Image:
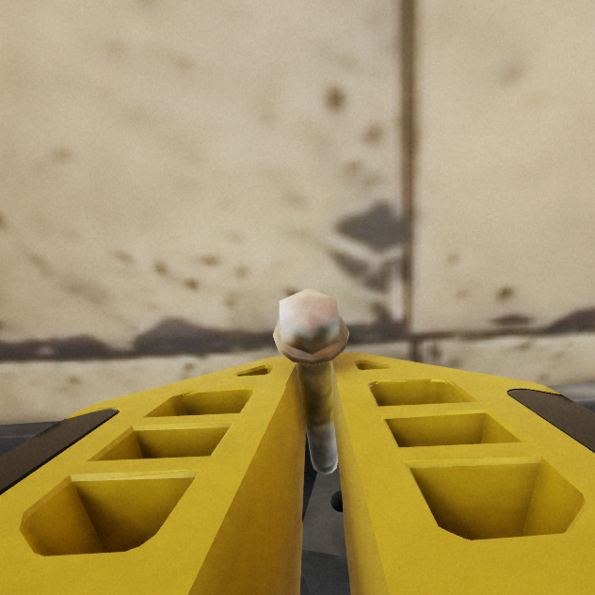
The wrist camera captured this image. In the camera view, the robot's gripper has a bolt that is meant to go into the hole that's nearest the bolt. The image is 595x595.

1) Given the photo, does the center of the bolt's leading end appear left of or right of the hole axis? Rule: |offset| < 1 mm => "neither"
left
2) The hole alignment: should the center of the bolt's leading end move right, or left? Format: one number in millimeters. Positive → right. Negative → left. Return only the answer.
2.4
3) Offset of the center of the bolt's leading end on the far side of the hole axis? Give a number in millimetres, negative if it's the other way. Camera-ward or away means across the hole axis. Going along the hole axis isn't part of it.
-2.5
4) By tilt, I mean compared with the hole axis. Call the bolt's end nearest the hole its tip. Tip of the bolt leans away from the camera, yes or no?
Yes
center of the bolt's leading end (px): [324, 462]
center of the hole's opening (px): [343, 501]
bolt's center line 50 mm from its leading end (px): [309, 323]
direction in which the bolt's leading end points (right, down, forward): [0.06, 0.68, 0.73]
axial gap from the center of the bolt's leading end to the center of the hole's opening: 19.6 mm
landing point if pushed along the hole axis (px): [336, 511]
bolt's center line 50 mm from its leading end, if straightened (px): [280, 275]
